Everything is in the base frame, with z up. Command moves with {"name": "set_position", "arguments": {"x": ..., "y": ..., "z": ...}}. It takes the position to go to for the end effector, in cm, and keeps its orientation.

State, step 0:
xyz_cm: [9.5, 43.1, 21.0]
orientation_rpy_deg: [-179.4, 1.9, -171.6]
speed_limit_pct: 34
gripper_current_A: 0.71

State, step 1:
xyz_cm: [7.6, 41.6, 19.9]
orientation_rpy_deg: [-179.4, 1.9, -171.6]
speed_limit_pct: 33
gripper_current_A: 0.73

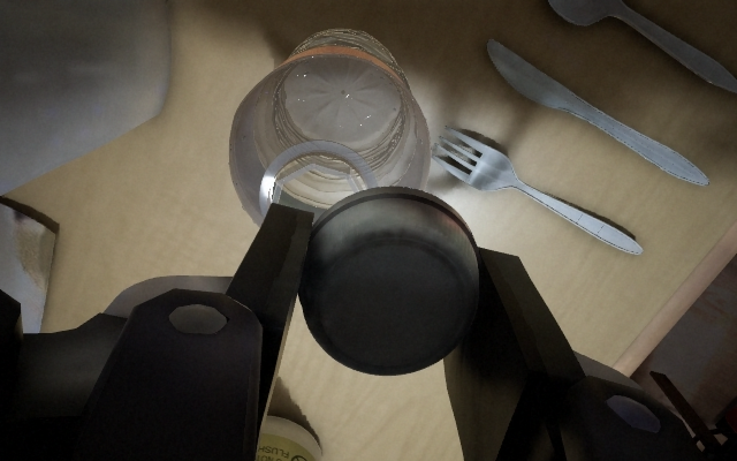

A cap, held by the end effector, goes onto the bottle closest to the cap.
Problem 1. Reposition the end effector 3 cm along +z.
{"name": "set_position", "arguments": {"x": 7.6, "y": 41.6, "z": 22.9}}
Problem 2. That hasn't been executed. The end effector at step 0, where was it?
[9.5, 43.1, 21.0]
